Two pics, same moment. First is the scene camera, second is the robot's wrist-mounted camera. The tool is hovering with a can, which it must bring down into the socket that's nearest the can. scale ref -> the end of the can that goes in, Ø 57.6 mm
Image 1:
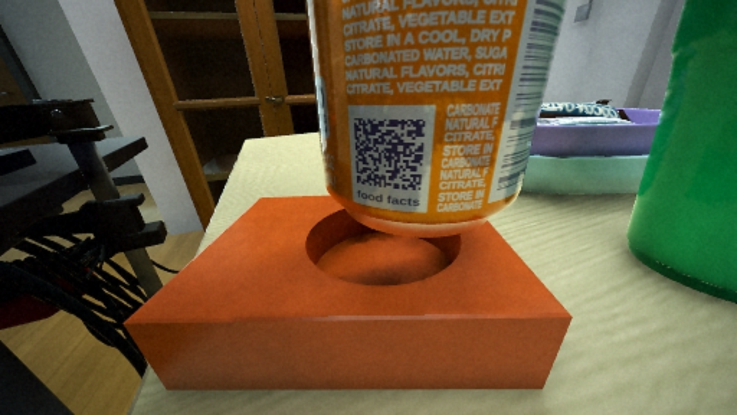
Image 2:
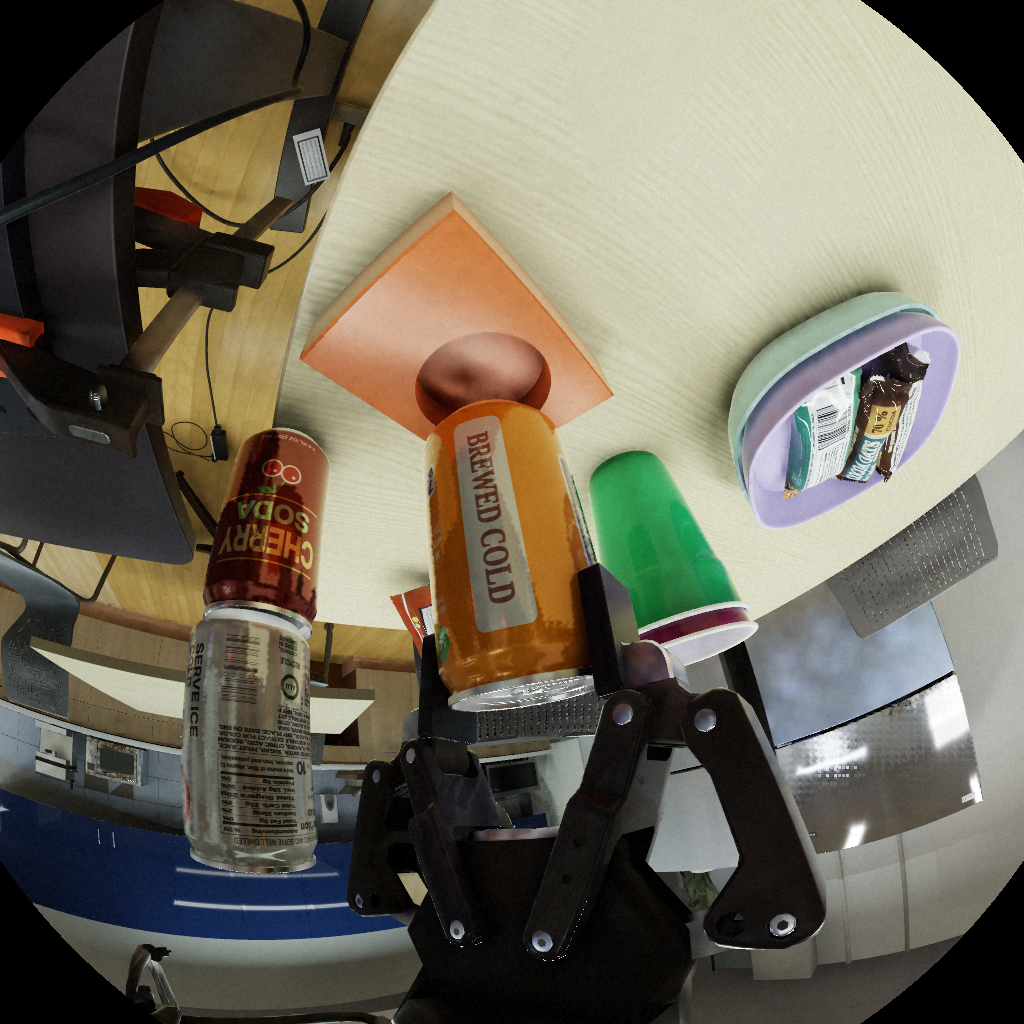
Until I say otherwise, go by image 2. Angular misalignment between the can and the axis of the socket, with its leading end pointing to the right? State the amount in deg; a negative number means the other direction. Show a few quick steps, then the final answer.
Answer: Leading end at (489, 438)
50 mm back along its center line: (508, 541)
If it were straight, that would be at (506, 540)
The difference has a component of 1.9 px to the right
At about 2.79 px/mm, that's 1.9 / 2.79 = 0.7 mm
Its back end leans asin(0.7 / 50) = 1° that way, so its leading end points to the left
=> -1

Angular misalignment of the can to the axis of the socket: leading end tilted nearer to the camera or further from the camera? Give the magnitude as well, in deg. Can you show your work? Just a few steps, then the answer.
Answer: If it were straight, the can would be seen about 47° from end-on
It's seen about 48° from end-on
Its back end leans 48 - 47 = 1° further from the camera, so its leading end points nearer to the camera
=> 1° nearer

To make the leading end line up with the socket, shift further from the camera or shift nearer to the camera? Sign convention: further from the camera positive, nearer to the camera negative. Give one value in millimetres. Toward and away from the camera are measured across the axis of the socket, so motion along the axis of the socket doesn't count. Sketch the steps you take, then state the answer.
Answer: Image 2: leading end at (489, 438), socket at (483, 389)
Image 1: leading end at (414, 201), socket at (381, 232)
Let g be the gap along the axis, d the offset away from image 2's camera, and s the offset to the right in image 2
s ≈ -0.8 mm
In image 2 it looks 21.0 mm out along the axis: 0.64 g + 0.77 d = 21.0
In image 1 it looks 10.0 mm out along the axis: 0.86 g - 0.27 d + 0.43 s = 10.0
Solving: g = 16.3 mm, d = 13.7 mm
=> -13.7
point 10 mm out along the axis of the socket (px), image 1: (381, 209)
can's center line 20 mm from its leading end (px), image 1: (418, 139)
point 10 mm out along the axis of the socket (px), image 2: (486, 405)
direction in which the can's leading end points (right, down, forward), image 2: [-0.16, -0.84, 0.53]
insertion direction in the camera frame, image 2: [-0.15, -0.82, 0.55]
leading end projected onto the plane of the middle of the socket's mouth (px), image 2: (485, 412)
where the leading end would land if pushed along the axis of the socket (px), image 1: (412, 243)

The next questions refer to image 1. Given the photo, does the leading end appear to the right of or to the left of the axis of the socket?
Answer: right
